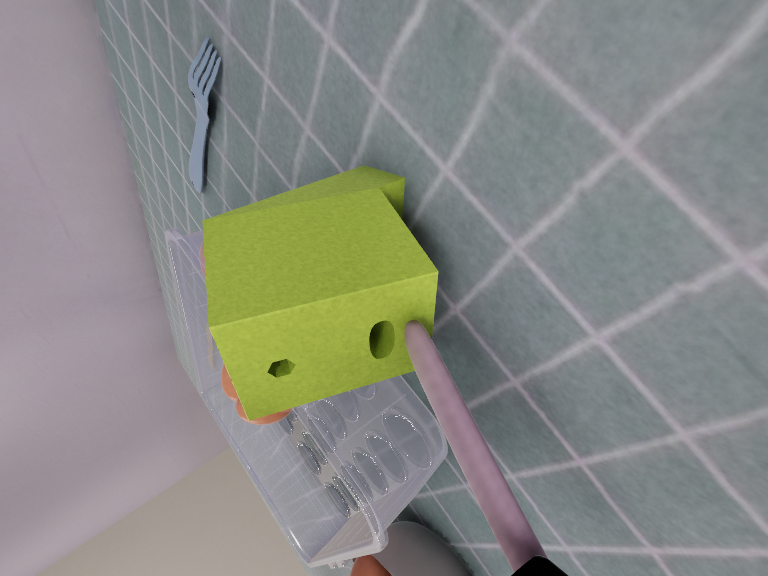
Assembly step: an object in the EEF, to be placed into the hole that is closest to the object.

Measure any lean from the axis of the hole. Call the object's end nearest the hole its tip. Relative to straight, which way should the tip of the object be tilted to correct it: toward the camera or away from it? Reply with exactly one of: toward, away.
toward
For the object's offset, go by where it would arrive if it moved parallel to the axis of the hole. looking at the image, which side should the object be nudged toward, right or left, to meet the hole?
left
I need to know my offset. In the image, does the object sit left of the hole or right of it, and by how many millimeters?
Right of it, 10.1 mm
